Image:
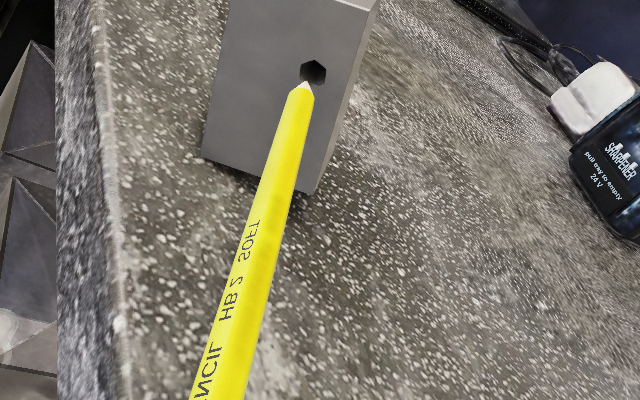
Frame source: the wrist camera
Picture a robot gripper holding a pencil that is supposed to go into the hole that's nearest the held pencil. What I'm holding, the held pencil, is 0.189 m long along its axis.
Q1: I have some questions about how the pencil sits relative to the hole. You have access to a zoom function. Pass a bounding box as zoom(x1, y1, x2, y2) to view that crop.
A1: zoom(250, 40, 360, 150)
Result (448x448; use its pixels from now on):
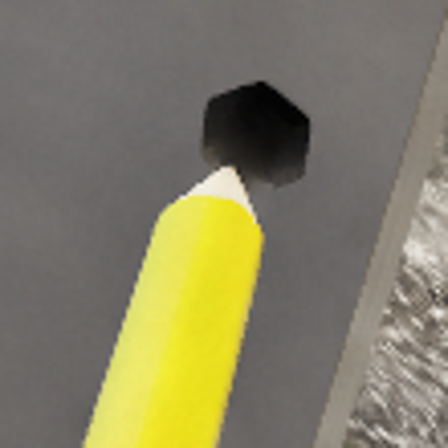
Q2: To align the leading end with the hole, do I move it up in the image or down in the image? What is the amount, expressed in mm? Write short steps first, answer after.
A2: Leading end at (230, 165), hole at (255, 138)
Gap along the axis ≈ 10.8 mm
Pushed straight in, it lands at (264, 117)
Its miss has a component of 22.1 px up in the image
Scale that way ≈ 13.48 px/mm
Offset = 22.1 / 13.48 = 1.6 mm
Answer: 1.6 mm down
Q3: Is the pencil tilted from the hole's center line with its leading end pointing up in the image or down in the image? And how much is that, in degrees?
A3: 2° up
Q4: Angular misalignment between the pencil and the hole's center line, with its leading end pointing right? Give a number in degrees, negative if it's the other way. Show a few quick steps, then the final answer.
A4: Leading end at (230, 165)
30 mm back along its center line: (179, 349)
If it were straight, that would be at (116, 327)
The difference has a component of 61.7 px right
At about 16.45 px/mm, that's 61.7 / 16.45 = 3.8 mm
Its tail end leans asin(3.8 / 30) = 7° that way, so its leading end points left
Answer: -7
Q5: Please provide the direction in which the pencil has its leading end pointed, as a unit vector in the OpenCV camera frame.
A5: [0.08, -0.51, 0.86]
